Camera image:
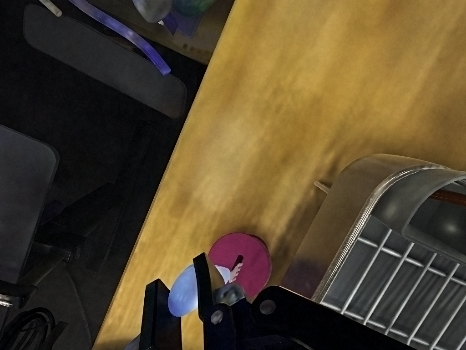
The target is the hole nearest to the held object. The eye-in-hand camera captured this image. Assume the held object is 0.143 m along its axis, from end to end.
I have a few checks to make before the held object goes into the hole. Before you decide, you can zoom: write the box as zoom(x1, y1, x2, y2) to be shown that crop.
zoom(200, 220, 300, 320)
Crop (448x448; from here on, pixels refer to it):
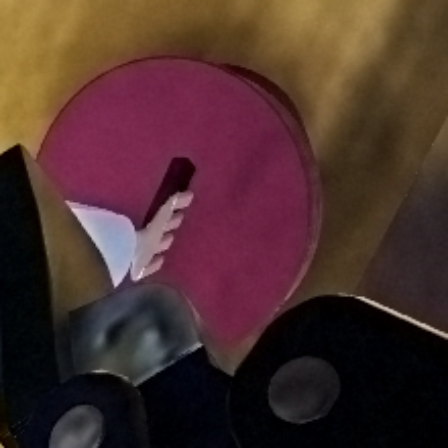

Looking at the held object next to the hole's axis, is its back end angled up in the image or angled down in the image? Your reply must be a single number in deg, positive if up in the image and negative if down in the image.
-1.0

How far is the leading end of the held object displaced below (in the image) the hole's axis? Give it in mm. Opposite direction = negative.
+4.4
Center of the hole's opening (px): (166, 203)
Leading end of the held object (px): (173, 229)
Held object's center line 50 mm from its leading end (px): (117, 251)
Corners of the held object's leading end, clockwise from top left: (188, 189), (194, 193), (159, 270), (152, 266)
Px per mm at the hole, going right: 4.1
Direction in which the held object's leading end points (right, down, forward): [0.22, 0.27, 0.94]
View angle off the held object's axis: 12.0°

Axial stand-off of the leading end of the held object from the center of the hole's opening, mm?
Can't tell exactly from nearly end-on: probably 14 to 44 mm. A look from the side would settle it.
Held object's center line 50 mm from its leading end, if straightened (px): (119, 245)
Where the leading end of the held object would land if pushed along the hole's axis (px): (196, 223)
